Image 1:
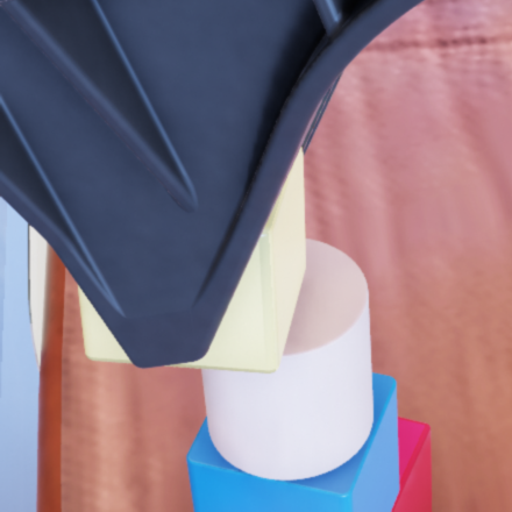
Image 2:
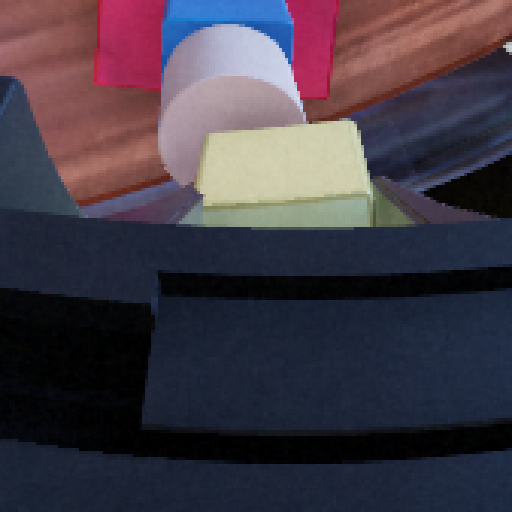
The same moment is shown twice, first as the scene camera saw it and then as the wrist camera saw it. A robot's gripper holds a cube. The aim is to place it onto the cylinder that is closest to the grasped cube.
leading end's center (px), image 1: (199,312)
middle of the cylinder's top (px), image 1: (281,294)
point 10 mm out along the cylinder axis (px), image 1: (277,249)
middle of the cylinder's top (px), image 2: (233,141)
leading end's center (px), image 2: (288,193)
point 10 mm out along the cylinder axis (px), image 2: (236,165)
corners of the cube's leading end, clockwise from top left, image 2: (200,132), (355,115), (371,248), (225,263)
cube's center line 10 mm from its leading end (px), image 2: (288,220)
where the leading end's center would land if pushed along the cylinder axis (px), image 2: (286,186)
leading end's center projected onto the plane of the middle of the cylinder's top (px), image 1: (200,325)
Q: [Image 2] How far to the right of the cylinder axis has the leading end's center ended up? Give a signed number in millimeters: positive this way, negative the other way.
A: 8.5
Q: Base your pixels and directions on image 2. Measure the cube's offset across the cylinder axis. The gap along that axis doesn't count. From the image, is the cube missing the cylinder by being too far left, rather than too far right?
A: No
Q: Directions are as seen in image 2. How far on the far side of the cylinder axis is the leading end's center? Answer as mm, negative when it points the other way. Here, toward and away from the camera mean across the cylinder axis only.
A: 11.8
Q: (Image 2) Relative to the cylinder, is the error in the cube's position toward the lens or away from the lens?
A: Away from the lens
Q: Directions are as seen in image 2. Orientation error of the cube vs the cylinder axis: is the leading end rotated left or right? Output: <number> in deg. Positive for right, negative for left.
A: 6
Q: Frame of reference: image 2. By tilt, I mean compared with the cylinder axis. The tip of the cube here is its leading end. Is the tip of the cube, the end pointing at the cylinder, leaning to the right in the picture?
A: Yes
